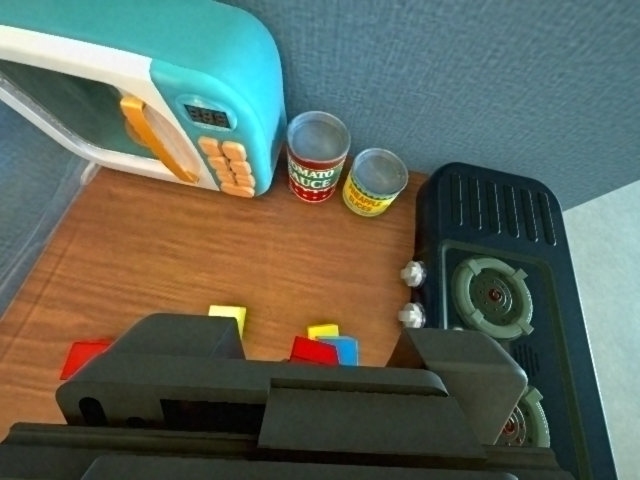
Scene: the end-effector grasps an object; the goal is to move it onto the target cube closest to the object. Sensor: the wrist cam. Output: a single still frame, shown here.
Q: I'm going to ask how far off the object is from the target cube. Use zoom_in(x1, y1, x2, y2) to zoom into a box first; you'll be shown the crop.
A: zoom_in(240, 270, 410, 440)
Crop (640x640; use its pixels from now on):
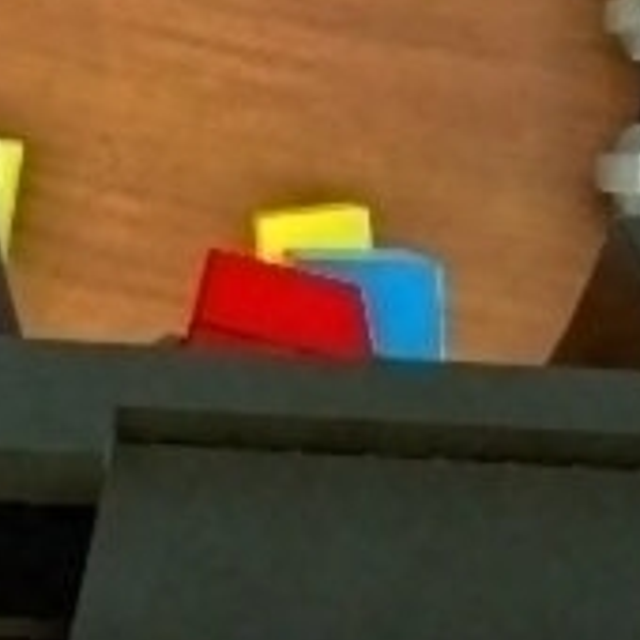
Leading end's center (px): (266, 346)
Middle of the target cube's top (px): (369, 343)
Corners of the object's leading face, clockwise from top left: (209, 244), (364, 284), (323, 448), (166, 408)
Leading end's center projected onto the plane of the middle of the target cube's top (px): (264, 341)
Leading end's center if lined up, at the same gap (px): (374, 348)
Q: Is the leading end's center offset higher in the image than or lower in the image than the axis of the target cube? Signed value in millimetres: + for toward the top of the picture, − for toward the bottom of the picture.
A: 0.8
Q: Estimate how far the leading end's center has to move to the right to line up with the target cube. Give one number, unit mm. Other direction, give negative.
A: 19.9
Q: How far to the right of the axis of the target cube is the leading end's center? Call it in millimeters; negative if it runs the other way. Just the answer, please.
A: -19.9
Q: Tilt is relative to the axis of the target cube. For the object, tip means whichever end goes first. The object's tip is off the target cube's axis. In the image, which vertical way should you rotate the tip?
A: Down
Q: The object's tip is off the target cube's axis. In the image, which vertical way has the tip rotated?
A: Up
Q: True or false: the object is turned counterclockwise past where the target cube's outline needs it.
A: False
